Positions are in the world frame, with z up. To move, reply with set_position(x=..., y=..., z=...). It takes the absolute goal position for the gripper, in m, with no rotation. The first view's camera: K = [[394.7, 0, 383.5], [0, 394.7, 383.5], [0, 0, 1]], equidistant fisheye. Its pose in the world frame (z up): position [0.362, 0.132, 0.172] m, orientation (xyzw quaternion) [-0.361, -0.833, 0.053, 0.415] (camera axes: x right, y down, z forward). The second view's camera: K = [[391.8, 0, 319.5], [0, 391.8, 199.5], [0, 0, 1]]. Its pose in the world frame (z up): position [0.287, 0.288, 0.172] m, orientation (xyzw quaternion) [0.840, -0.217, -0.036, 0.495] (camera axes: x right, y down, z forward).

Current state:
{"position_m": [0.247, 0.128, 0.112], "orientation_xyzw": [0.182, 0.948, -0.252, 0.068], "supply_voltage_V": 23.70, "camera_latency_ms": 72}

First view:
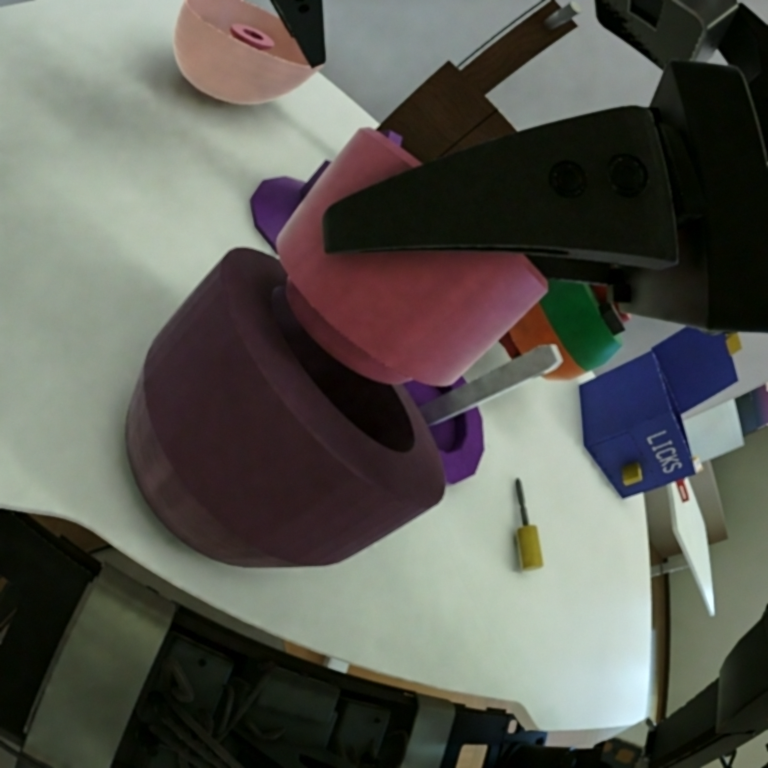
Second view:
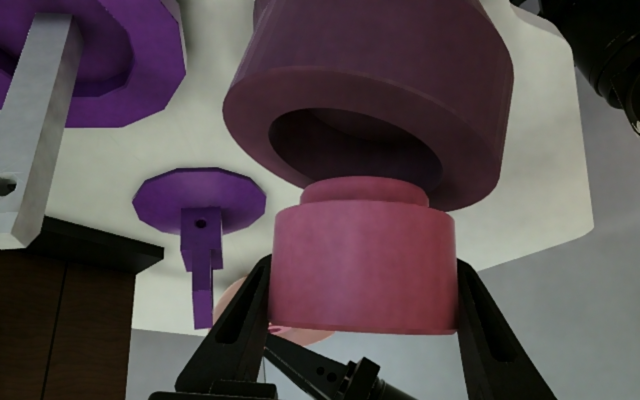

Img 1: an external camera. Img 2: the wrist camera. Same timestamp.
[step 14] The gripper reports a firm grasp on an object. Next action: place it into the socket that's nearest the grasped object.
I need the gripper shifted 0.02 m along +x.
set_position(x=0.267, y=0.128, z=0.112)
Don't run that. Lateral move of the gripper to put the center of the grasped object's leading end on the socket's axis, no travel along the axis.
set_position(x=0.243, y=0.138, z=0.110)
